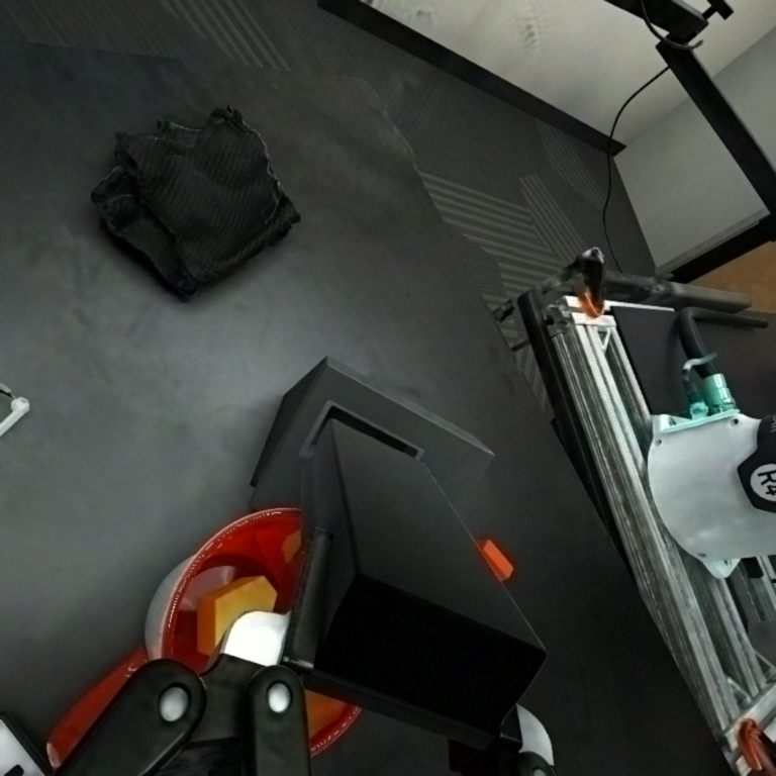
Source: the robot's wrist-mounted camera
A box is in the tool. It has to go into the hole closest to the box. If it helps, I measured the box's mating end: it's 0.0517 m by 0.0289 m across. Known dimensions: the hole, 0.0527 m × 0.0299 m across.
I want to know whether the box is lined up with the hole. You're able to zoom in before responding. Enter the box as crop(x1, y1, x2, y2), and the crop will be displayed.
crop(60, 290, 540, 770)
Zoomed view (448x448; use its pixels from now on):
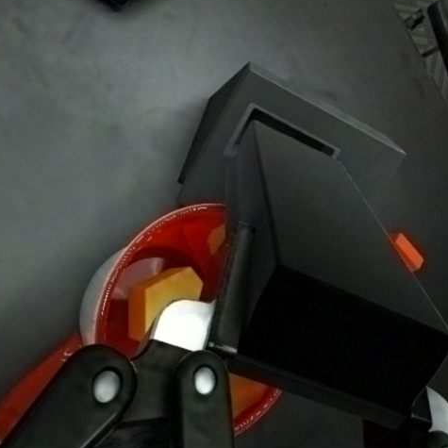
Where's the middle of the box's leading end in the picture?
(284, 164)
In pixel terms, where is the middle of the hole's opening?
(282, 151)
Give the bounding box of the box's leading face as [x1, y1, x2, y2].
[225, 118, 341, 207]
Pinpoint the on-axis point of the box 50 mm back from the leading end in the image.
(297, 208)
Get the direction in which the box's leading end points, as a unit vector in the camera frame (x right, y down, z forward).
[-0.15, -0.20, 0.97]
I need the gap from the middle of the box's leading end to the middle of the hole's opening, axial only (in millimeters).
25 mm
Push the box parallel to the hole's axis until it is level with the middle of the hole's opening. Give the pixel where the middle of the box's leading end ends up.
(281, 150)
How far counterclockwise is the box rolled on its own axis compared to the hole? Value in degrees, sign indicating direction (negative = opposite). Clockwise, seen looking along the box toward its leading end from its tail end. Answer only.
1
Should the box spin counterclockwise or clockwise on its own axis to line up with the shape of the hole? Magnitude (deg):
Clockwise, 1°
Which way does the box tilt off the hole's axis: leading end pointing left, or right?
Left
